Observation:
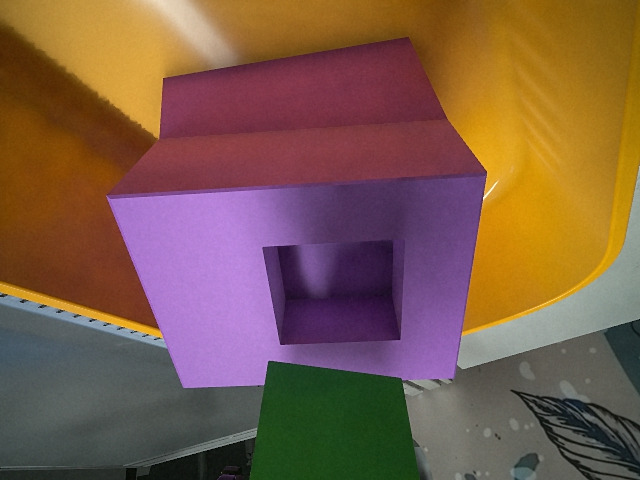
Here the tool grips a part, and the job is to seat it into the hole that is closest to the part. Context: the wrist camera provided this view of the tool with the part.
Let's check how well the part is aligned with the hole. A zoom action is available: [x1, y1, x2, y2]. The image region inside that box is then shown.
[140, 100, 520, 480]
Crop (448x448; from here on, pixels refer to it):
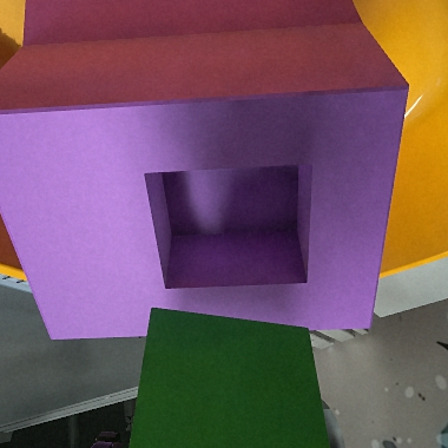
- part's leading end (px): [217, 366]
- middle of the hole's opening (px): [231, 232]
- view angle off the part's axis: 55°
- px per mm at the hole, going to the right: 4.6
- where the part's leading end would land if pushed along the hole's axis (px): [217, 299]
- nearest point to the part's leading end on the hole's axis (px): [233, 296]
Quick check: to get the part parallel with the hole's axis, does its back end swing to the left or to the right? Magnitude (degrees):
0°
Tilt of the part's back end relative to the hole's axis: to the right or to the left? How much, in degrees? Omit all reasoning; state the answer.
0°
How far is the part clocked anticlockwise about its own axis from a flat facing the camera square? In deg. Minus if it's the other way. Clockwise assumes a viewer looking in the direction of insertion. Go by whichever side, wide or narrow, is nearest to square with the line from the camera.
-10
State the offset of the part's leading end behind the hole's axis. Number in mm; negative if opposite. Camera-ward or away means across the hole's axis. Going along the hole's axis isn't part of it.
22
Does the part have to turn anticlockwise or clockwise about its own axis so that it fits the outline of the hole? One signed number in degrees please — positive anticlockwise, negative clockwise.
14
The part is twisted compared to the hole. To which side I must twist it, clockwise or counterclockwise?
Counterclockwise
